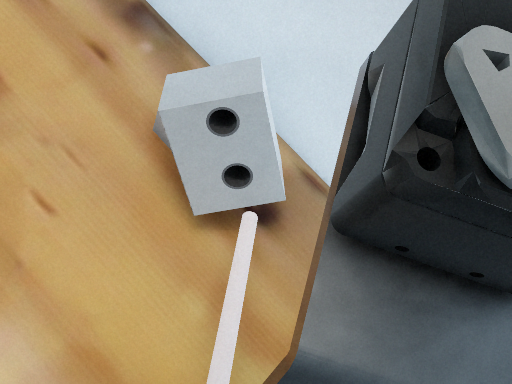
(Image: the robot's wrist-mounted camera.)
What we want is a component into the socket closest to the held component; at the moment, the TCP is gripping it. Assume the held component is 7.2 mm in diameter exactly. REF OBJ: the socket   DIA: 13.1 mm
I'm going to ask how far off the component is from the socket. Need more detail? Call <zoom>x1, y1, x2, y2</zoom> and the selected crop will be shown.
<zoom>190, 150, 320, 280</zoom>
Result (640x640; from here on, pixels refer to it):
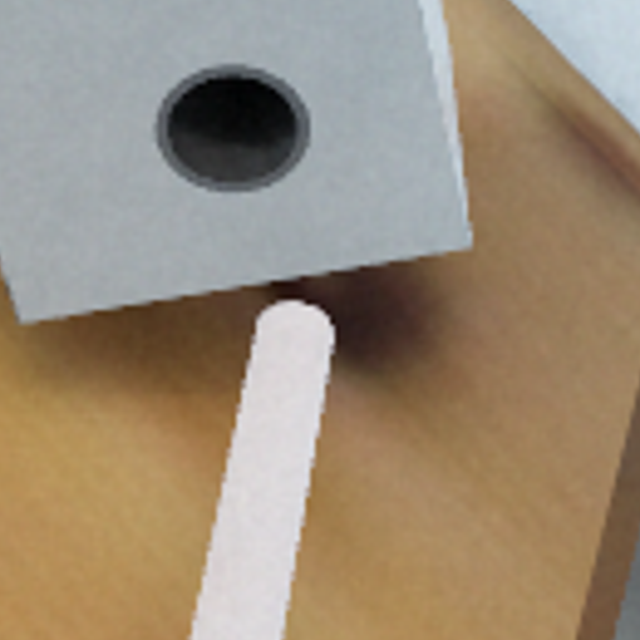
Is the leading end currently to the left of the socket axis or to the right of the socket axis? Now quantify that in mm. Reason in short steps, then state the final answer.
Leading end at (295, 329), socket at (232, 130)
Gap along the axis ≈ 27.5 mm
Pushed straight in, it lands at (292, 158)
Its miss has a component of 59.0 px to the right
Scale that way ≈ 9.87 px/mm
Offset = 59.0 / 9.87 = 6.0 mm
Final answer: 6.0 mm right
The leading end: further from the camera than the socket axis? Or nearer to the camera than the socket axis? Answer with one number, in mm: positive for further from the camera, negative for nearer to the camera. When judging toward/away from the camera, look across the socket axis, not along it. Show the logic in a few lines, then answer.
Leading end at (295, 329), socket at (232, 130)
Gap along the axis ≈ 27.5 mm
Pushed straight in, it lands at (292, 158)
Its miss has a component of 28.8 px further from the camera
Scale that way ≈ 8.06 px/mm
Offset = 28.8 / 8.06 = 3.6 mm
Final answer: +3.6
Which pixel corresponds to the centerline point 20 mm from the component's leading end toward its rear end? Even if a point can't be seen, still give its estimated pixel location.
(268, 469)
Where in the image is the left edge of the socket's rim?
(167, 130)
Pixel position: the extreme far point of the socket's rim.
(233, 183)
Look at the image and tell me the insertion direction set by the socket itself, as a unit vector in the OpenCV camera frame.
[-0.02, -0.59, 0.80]
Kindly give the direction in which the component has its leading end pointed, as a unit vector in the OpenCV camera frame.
[0.11, -0.58, 0.81]
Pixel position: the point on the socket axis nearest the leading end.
(231, 300)
